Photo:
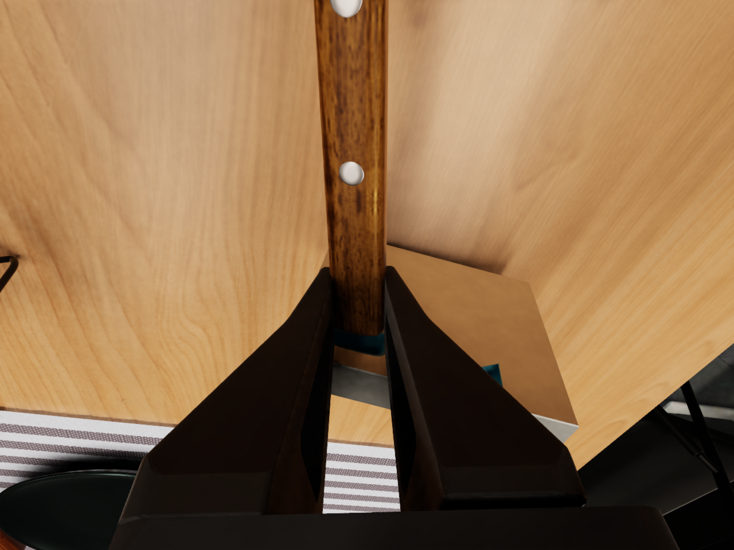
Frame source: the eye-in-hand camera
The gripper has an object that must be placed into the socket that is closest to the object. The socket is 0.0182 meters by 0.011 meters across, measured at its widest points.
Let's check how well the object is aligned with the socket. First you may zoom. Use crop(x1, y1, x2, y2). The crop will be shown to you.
crop(270, 210, 480, 420)
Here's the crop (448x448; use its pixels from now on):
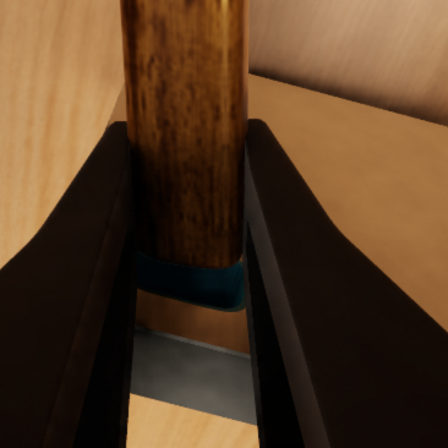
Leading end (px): [191, 252]
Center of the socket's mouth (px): [188, 273]
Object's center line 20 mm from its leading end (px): [188, 154]
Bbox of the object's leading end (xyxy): [144, 231, 237, 275]
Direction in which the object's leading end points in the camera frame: [0.01, 0.78, 0.62]
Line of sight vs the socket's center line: 44.2°
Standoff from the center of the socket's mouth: 3 mm
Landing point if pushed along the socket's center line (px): [187, 264]
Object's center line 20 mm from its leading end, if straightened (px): [220, 155]
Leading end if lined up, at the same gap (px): [192, 261]
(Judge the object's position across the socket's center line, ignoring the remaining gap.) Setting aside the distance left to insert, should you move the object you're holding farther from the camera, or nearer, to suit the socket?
Nearer
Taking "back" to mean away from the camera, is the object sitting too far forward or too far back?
too far back
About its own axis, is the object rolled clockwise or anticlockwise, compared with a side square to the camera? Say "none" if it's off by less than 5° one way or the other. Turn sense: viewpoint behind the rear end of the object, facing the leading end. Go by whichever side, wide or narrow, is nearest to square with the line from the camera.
Clockwise
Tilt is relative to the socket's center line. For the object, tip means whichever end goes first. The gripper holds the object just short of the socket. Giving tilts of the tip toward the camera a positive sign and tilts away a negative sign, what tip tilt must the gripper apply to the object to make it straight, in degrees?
+3.4°
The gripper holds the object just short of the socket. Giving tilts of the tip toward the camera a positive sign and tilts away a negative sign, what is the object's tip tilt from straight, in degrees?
-3.4°
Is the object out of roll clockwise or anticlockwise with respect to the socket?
Clockwise
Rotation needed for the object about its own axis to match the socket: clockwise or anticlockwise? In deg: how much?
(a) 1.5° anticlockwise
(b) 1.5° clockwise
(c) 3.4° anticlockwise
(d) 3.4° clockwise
c
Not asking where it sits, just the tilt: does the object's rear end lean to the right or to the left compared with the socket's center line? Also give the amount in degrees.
Left, 12.8°
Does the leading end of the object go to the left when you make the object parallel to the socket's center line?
Yes
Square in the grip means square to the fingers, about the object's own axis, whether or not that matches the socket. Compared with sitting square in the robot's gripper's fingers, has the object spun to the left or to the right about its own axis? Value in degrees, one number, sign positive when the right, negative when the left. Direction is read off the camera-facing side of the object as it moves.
-12.5
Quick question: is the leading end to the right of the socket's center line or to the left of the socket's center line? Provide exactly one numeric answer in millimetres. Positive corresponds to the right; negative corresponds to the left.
0
